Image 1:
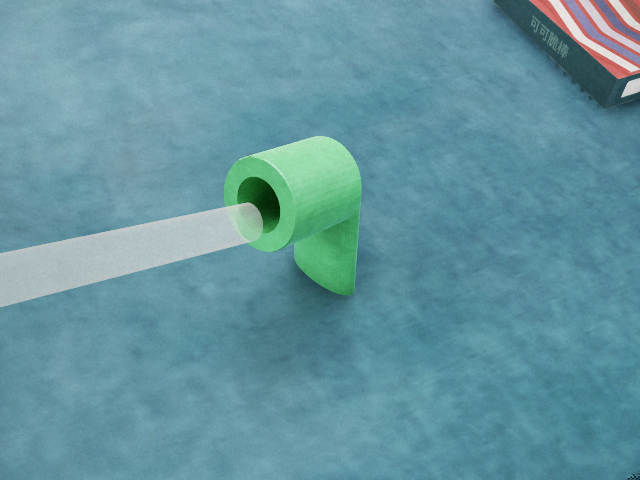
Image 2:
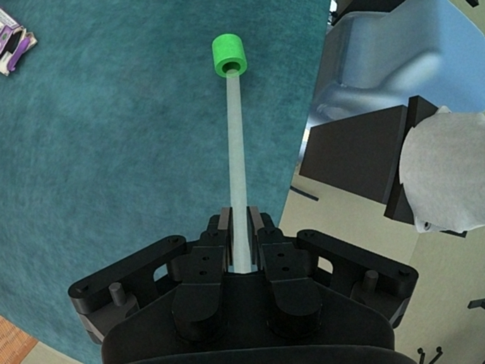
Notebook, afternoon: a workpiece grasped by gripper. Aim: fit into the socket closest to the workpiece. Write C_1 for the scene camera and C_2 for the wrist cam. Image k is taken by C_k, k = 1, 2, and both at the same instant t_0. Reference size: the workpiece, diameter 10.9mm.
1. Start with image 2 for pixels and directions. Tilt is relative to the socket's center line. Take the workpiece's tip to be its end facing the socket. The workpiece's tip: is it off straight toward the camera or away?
Away, by 4°.

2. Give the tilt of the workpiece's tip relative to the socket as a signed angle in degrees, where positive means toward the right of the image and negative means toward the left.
+5°

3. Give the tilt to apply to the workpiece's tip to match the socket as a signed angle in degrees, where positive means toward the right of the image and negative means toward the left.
-5°

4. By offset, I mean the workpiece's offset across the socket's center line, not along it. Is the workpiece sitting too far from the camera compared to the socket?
Yes
